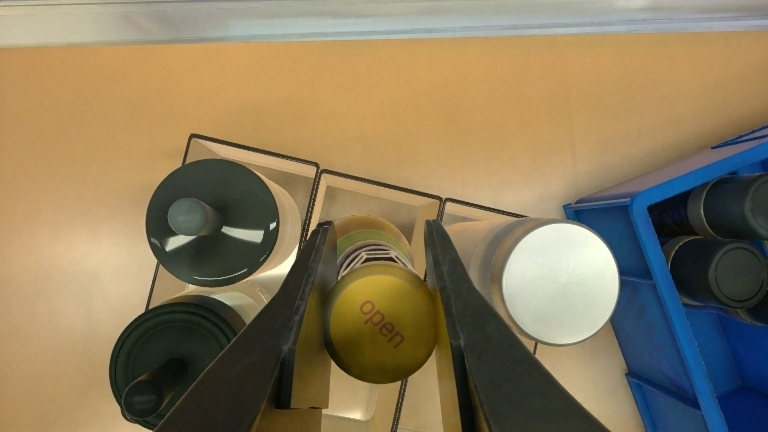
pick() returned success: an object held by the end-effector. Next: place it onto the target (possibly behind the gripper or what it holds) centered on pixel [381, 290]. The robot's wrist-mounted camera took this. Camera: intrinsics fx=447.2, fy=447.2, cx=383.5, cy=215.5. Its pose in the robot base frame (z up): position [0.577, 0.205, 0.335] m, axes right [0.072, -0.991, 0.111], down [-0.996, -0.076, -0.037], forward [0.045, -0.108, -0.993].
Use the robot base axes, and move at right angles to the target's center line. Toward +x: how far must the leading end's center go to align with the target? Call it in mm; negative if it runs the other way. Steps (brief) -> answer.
Move to the right ≈ 1.7 mm, along [0.07, -1.00, 0.00]
Move toward the bottom of the picture ≈ -5.6 mm, along [-1.00, -0.07, 0.00]
x: 1.7 × 0.07 + -5.6 × -1.0 = 5.7 mm
Answer: +5.7
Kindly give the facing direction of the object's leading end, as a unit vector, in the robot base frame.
[0.02, -0.13, -0.99]
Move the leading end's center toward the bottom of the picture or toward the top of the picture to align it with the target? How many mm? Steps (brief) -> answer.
Leading end at (380, 315), target at (381, 290)
Gap along the axis ≈ 14.8 mm
Pushed straight on, it lands at (376, 307)
Its miss has a component of 17.1 px toward the bottom of the picture
Scale that way ≈ 3.04 px/mm
Offset = 17.1 / 3.04 = 5.6 mm
Answer: 5.6 mm up
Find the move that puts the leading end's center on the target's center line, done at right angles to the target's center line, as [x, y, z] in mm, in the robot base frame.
[5.7, -1.3, 0.0]
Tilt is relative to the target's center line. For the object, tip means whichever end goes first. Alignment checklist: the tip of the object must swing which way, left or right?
left
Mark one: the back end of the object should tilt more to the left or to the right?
right
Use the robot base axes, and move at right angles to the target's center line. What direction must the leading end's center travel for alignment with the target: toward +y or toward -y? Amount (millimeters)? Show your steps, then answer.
Move to the right ≈ 1.7 mm, along [0.07, -1.00, 0.00]
Move toward the bottom of the picture ≈ -5.6 mm, along [-1.00, -0.07, 0.00]
y: 1.7 × -1.0 + -5.6 × -0.07 = -1.3 mm
Answer: 1.3 mm -y
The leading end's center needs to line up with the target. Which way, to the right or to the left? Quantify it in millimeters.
1.7 mm right
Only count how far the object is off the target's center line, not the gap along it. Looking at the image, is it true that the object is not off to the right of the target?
Yes
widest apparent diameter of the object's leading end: 111 px
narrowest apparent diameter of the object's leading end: 109 px
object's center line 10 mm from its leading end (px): (380, 323)
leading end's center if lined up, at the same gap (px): (386, 296)
